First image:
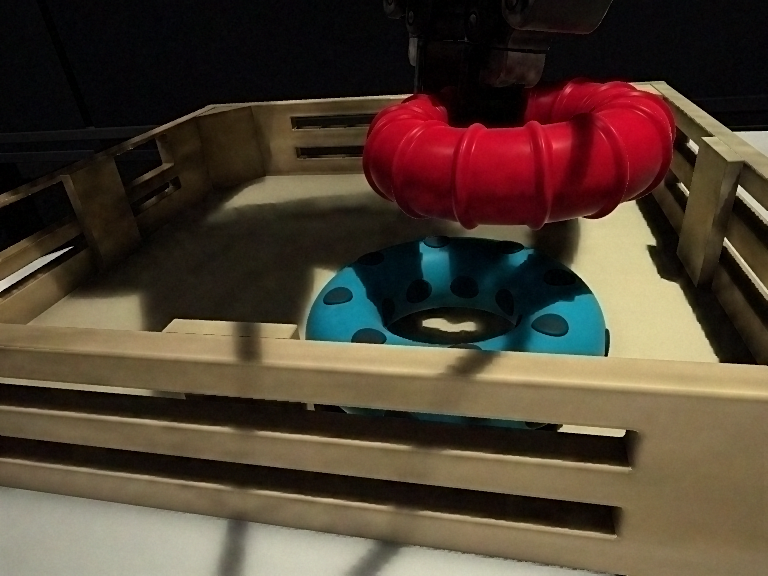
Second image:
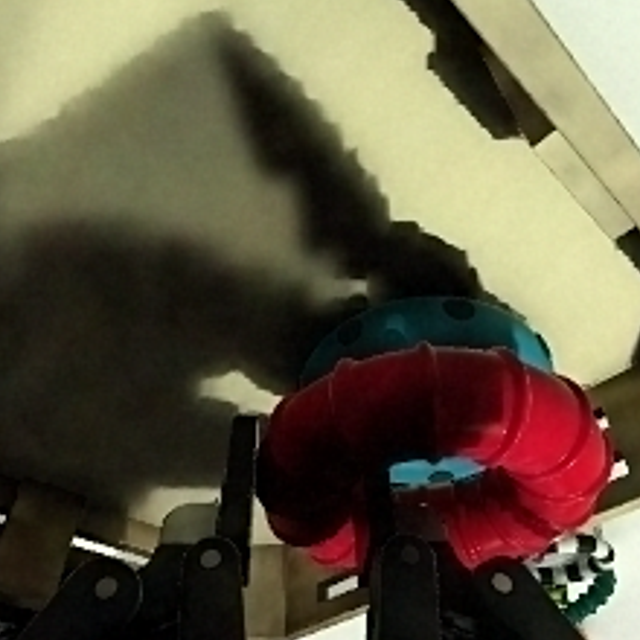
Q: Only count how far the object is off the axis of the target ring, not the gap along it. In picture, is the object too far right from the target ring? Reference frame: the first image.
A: Yes

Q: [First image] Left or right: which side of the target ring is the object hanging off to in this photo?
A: right

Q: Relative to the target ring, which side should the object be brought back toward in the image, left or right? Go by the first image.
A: Left

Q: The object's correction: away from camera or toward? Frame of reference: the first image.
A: Toward the camera.

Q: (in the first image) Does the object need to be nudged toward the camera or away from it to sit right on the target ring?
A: Toward it

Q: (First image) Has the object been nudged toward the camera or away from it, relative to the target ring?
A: Away from it
